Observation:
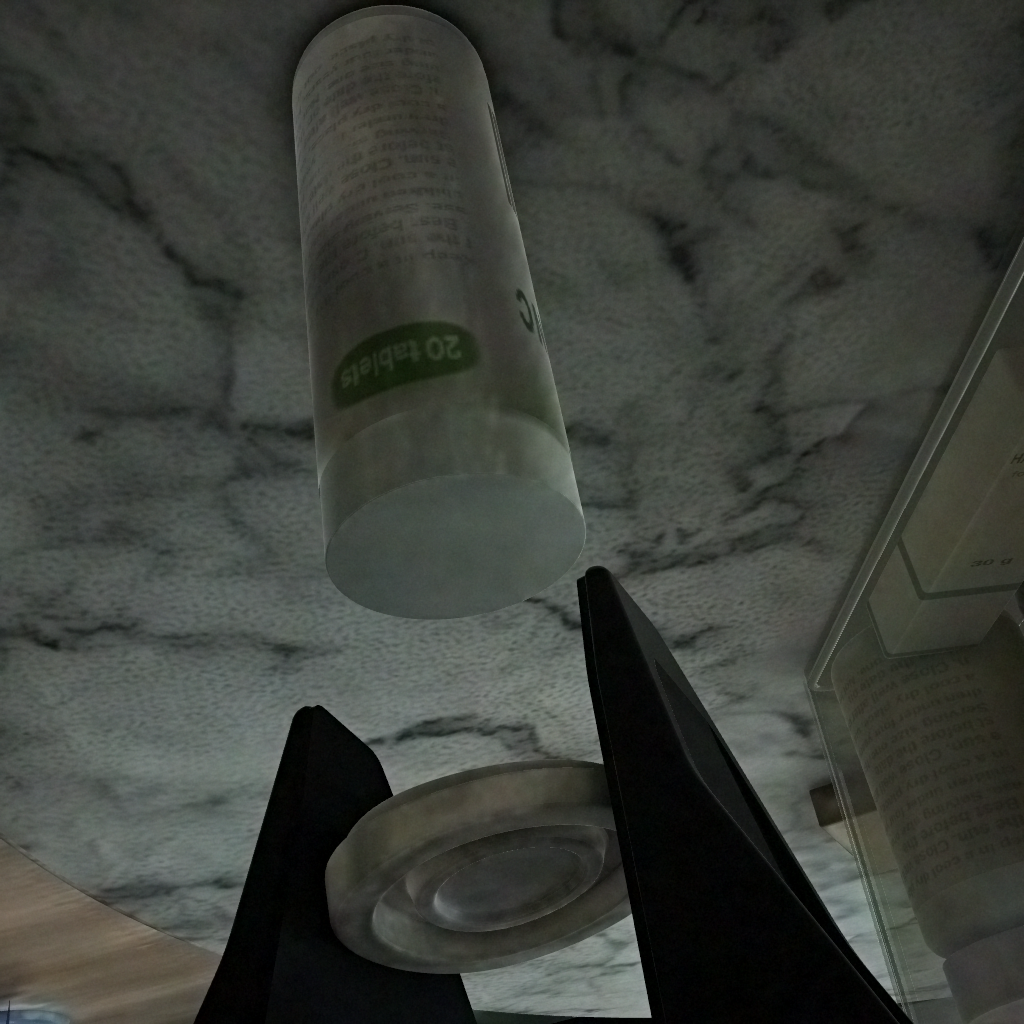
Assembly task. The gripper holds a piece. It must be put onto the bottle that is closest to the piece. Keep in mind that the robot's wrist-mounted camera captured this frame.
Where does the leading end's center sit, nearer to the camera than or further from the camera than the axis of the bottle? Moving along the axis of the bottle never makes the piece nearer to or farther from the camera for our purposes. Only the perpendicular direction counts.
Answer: further
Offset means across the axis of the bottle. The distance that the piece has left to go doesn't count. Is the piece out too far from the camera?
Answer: Yes
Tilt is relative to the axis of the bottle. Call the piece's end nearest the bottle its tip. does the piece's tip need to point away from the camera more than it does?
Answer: no
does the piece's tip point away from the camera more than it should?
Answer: yes
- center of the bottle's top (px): (457, 554)
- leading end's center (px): (497, 833)
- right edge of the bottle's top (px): (588, 534)
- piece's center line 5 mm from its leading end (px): (504, 882)
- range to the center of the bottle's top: 13.0 cm
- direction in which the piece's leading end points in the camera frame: [-0.15, -0.75, 0.64]
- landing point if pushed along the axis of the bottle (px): (460, 583)
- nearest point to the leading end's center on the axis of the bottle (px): (495, 810)
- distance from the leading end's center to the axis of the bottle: 6.0 mm
